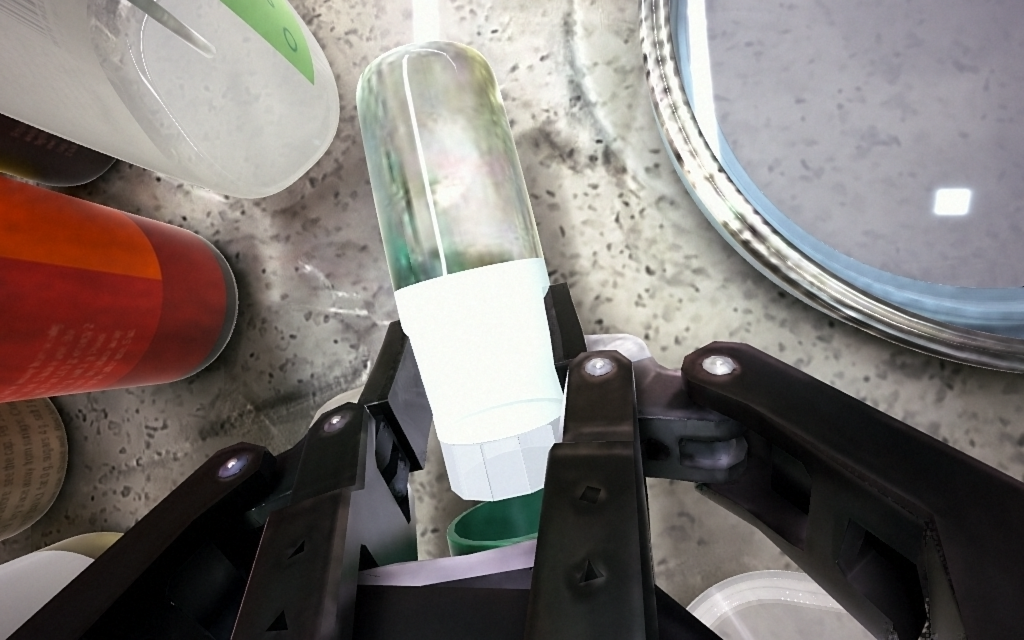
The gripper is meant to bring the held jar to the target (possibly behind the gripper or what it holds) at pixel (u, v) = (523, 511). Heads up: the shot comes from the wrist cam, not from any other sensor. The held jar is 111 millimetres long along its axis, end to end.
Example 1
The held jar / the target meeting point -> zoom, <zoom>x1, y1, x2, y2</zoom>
<zoom>190, 20, 800, 630</zoom>
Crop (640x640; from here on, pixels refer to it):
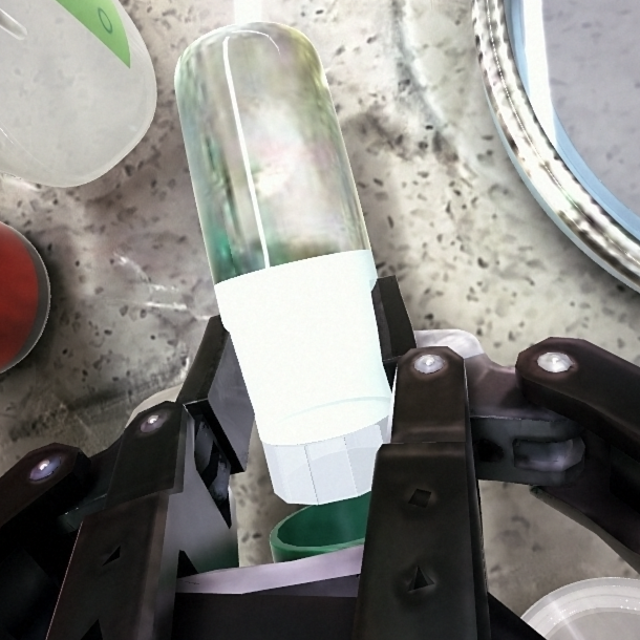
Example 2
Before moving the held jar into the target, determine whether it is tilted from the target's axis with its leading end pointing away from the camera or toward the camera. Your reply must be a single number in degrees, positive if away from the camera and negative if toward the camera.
9
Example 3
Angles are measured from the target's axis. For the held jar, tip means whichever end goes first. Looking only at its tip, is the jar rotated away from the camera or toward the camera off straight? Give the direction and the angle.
Away from the camera, 9°
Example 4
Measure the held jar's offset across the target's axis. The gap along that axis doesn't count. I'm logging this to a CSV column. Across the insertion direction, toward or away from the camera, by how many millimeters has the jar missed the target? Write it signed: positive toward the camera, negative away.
-3.4
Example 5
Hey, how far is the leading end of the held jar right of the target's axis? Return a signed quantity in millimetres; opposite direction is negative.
0.5
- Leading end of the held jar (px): (341, 471)
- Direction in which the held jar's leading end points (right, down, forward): [0.23, 0.97, 0.04]
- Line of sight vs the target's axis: 74°
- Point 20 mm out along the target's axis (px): (331, 437)
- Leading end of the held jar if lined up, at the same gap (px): (339, 474)
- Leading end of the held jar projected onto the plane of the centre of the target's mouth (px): (350, 510)
